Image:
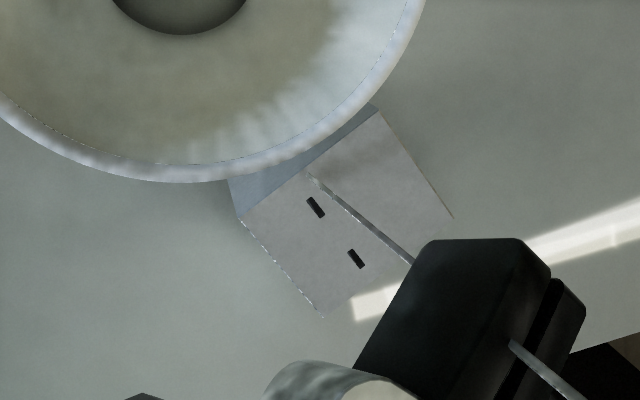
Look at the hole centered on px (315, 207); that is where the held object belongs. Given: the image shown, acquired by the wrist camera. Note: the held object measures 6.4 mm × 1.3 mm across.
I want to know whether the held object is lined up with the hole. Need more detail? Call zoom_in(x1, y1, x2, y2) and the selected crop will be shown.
zoom_in(260, 120, 410, 270)
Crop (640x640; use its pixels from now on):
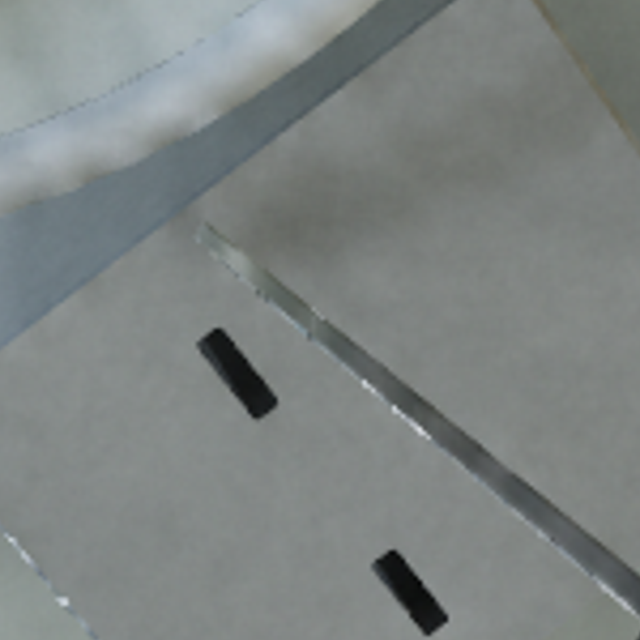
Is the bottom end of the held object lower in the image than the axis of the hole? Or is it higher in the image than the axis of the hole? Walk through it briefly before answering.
Leading end at [223, 251], hole at [238, 373]
Gap along the axis ≈ 1.2 mm
Pushed straight in, it lands at [220, 246]
Its miss has a component of 128.3 px up in the image
Scale that way ≈ 14.12 px/mm
Offset = 128.3 / 14.12 = 9.1 mm
Answer: higher
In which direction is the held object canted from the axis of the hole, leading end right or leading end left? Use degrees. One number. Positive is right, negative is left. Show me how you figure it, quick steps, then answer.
Leading end at [223, 251]
50 mm back along its center line: [477, 462]
If it were straight, that would be at [413, 518]
The difference has a component of 64.3 px right
At about 19.19 px/mm, that's 64.3 / 19.19 = 3.4 mm
Its back end leans asin(3.4 / 50) = 4° that way, so its leading end points left
Answer: -4
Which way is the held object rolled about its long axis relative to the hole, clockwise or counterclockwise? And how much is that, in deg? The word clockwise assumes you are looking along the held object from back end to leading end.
counterclockwise, 10°
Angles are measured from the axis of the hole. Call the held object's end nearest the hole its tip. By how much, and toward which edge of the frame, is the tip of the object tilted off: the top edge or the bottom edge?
3° toward the bottom edge
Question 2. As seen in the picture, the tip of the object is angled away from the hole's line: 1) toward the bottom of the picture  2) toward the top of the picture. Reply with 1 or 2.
1
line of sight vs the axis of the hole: 21°
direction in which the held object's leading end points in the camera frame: [-0.27, -0.24, 0.93]
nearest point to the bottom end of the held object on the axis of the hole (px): [241, 379]
